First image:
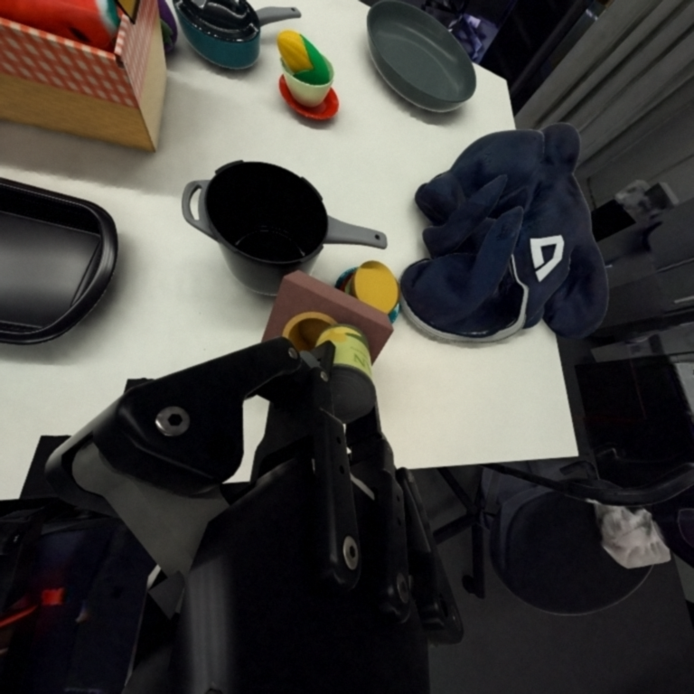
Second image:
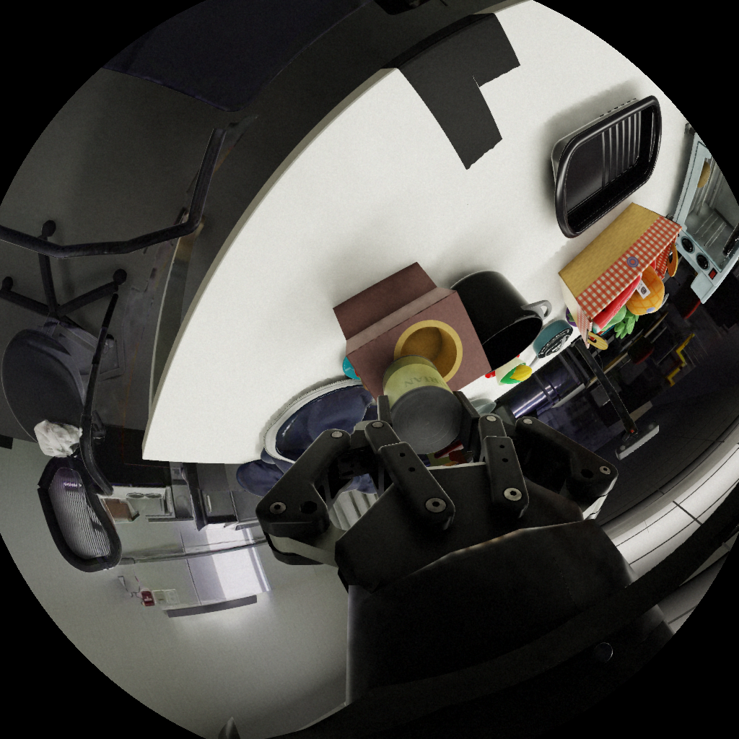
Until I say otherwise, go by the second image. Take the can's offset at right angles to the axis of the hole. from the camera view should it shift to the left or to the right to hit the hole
to the right

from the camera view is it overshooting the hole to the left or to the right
to the left

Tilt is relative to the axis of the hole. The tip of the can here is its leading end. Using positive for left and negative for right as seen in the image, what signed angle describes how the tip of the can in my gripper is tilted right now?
-3°

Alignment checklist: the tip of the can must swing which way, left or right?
left

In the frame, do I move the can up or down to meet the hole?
up

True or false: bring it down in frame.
False
